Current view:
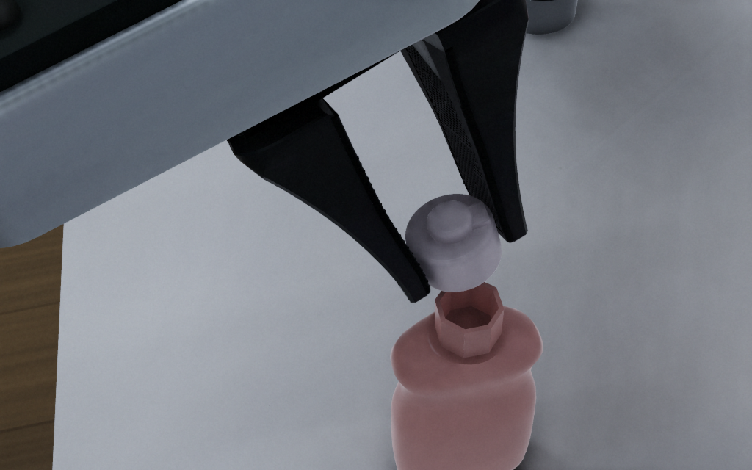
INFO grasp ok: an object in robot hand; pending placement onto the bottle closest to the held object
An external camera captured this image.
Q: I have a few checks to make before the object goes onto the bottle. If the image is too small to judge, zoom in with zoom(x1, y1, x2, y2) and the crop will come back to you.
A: zoom(380, 170, 590, 380)
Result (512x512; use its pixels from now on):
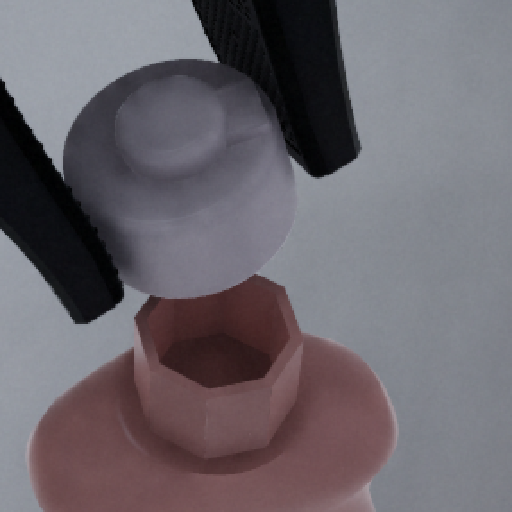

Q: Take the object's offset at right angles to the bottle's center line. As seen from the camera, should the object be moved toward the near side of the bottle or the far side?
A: near

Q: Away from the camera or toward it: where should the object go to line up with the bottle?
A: Toward it

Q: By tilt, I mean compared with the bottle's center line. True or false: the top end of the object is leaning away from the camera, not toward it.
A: False

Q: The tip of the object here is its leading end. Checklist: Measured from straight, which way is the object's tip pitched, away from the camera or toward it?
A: The tip is pitched 2° away from the camera.

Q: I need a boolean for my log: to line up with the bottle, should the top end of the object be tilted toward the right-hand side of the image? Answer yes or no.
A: yes

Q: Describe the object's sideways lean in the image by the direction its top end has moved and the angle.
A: Left, 13°

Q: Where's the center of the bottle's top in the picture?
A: [218, 329]

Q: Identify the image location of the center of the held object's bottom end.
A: [194, 214]

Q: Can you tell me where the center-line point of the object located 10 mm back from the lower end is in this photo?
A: [175, 163]

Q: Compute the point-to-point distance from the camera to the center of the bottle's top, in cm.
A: 24.5 cm

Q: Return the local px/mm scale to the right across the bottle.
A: 8.4

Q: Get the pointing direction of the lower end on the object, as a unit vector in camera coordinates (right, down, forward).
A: [0.29, 0.60, 0.75]

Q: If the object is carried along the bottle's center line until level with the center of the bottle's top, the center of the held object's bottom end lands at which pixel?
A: [192, 264]

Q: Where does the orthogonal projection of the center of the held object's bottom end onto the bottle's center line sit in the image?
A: [220, 279]
